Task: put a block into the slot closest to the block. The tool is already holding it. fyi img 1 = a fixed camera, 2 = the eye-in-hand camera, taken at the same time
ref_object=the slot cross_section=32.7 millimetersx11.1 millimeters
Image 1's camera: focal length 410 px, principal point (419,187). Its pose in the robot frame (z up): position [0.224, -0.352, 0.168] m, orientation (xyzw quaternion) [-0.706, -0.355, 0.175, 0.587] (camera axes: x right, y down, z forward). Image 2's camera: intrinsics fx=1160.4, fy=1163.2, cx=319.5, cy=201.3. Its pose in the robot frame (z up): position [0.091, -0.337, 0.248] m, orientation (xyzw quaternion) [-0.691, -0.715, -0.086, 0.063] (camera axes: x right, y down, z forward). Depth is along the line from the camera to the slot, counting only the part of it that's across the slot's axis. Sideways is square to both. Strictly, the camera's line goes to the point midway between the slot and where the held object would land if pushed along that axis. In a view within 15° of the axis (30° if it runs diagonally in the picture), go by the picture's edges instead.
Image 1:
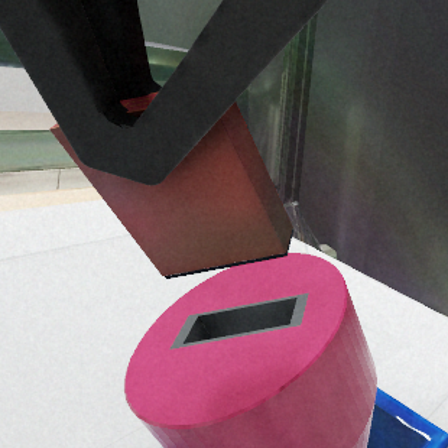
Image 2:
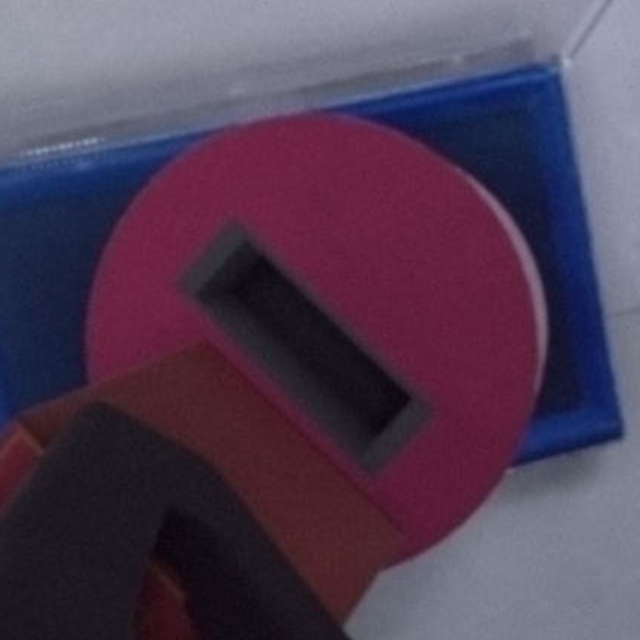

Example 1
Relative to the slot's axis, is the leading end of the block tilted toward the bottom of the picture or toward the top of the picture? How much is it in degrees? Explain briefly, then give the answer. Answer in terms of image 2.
Leading end at (278,463)
30 mm back along its center line: (175,546)
If it were straight, that would be at (195,522)
The difference has a component of 26.0 px toward the bottom of the picture
At about 11.12 px/mm, that's 26.0 / 11.12 = 2.3 mm
Its tail end leans asin(2.3 / 30) = 4° that way, so its leading end points toward the top of the picture
Answer: 4° up
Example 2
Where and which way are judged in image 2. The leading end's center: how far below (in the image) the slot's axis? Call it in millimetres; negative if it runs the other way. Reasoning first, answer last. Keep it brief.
Leading end at (278,463), slot at (301,345)
Gap along the axis ≈ 27.8 mm
Pushed straight in, it lands at (328,427)
Its miss has a component of 81.4 px toward the bottom of the picture
Scale that way ≈ 7.19 px/mm
Offset = 81.4 / 7.19 = 11.3 mm
Answer: 11.3
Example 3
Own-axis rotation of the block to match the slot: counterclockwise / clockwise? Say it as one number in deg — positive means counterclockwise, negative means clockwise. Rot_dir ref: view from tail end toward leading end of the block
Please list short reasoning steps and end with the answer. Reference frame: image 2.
Across its leading end, its midline runs from (181,368) to (378,562)
Matched to the slot, that would run from (182,367) to (377,563)
So it's rolled about 0°
Answer: 0
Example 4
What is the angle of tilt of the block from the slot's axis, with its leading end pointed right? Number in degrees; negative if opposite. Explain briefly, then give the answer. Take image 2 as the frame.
Leading end at (278,463)
30 mm back along its center line: (175,546)
If it were straight, that would be at (195,522)
The difference has a component of 20.3 px left
At about 10.45 px/mm, that's 20.3 / 10.45 = 1.9 mm
Its tail end leans asin(1.9 / 30) = 4° that way, so its leading end points right
Answer: 4
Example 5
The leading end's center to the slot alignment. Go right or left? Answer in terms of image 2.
left
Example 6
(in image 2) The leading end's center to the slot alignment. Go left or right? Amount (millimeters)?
3.8 mm left
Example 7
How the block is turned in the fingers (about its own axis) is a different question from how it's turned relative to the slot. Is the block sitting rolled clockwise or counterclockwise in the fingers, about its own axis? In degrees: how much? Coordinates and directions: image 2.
1° counterclockwise
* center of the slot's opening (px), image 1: (242,320)
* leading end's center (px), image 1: (232,254)
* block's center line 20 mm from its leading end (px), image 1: (195,193)
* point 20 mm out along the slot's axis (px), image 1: (214,270)
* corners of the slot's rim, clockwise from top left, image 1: (197,316), (297,297), (290,324), (182,344)
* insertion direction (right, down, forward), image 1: [0.18, 0.86, 0.48]
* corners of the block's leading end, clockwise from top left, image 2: (208,337), (407,531), (349,592), (155,399)
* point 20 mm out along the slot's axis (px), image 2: (264,358)
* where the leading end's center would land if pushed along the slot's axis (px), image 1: (270,328)
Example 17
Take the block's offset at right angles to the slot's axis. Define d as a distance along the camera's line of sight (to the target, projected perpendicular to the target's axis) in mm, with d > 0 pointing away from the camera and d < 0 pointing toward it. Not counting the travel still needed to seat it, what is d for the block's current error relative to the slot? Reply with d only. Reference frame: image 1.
-10.5
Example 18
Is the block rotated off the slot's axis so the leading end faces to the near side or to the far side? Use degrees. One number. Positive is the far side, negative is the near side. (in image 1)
5
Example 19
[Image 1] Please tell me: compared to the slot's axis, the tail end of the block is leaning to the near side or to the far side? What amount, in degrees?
5° to the near side
